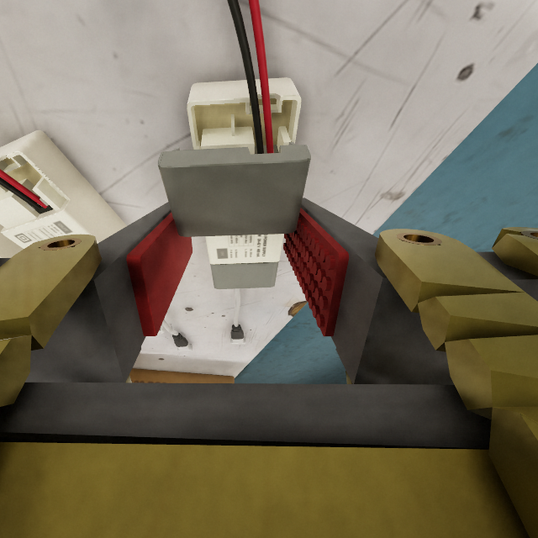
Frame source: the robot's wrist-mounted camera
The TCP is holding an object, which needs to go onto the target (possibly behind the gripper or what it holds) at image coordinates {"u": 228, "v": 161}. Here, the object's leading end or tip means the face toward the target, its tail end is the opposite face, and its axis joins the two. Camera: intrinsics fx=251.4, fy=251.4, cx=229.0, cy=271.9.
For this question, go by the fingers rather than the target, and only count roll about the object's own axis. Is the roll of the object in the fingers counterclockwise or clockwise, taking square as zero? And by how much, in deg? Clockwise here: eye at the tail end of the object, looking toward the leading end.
Counterclockwise, 1 deg

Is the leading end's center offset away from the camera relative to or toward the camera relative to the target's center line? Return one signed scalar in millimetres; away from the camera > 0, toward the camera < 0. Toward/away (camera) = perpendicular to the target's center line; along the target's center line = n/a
-3

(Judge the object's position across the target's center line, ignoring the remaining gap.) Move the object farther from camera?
Yes

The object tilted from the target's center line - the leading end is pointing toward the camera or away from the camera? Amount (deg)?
0 deg

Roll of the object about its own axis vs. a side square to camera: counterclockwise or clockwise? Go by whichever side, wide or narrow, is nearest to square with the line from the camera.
Counterclockwise
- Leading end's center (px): (234, 176)
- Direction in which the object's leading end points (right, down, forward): [0.01, -0.79, 0.62]
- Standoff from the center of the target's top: 16 mm
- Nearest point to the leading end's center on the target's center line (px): (228, 184)
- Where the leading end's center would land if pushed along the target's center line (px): (233, 152)
